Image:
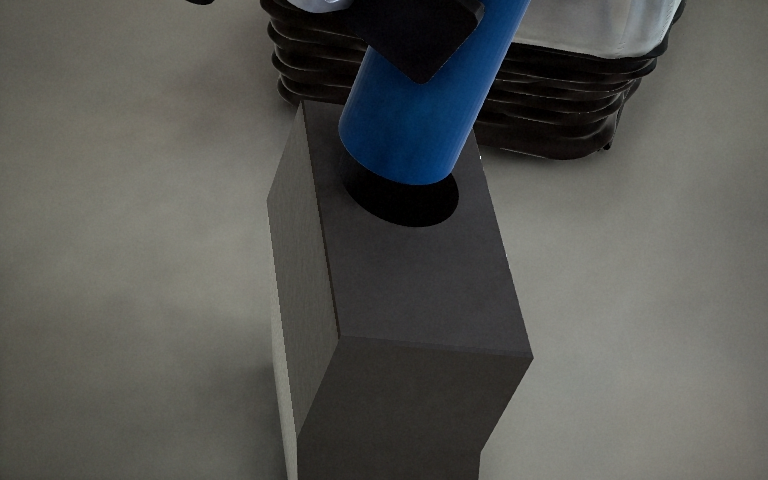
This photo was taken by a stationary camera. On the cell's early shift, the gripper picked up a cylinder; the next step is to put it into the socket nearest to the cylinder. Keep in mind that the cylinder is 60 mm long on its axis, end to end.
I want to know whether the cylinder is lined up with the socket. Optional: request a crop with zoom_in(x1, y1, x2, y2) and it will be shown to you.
zoom_in(270, 60, 510, 300)
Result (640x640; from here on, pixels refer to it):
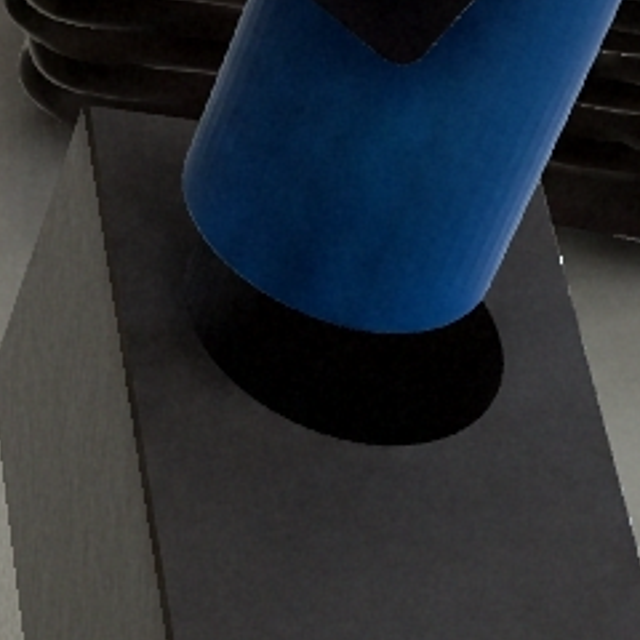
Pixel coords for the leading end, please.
[335, 226]
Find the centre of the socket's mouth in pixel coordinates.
[344, 320]
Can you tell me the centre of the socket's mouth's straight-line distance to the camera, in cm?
36.8 cm
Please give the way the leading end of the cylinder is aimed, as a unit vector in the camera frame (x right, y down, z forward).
[-0.32, 0.72, 0.61]
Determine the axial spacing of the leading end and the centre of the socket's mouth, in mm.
9.0 mm
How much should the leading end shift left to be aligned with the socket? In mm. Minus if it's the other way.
-3.9
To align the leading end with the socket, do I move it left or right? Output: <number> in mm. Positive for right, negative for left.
+3.9
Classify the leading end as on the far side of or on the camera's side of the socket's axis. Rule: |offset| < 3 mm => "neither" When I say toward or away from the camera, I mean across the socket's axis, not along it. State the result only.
neither
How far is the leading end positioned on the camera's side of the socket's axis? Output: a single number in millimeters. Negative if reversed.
-0.5
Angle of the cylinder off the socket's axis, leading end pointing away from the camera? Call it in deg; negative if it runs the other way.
-4
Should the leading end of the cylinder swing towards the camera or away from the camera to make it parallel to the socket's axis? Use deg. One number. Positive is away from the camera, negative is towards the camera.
+4
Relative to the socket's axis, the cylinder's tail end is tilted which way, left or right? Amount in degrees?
right, 1°
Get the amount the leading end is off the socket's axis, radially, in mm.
4.0 mm
